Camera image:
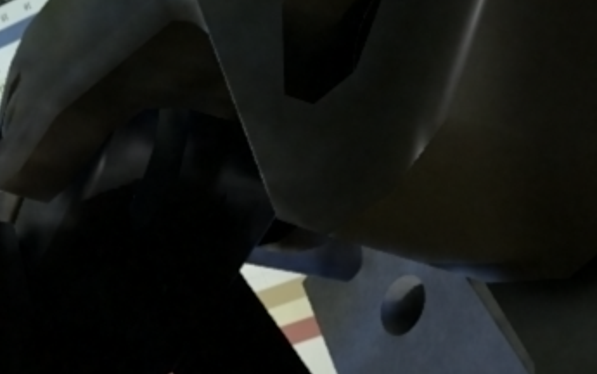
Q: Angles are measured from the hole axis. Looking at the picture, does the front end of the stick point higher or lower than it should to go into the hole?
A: higher
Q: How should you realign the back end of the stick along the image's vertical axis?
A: Tilt it up
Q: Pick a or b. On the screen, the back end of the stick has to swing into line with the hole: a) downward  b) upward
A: b
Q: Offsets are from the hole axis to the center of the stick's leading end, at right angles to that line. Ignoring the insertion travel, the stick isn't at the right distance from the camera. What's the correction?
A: Move it farther from the camera.
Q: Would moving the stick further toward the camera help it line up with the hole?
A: No
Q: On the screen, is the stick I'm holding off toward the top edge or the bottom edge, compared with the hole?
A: top
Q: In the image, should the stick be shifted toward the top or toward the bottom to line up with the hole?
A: Toward the bottom
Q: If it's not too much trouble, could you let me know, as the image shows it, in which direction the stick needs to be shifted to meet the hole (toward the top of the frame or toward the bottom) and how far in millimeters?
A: Toward the bottom of the frame, 3.3 mm
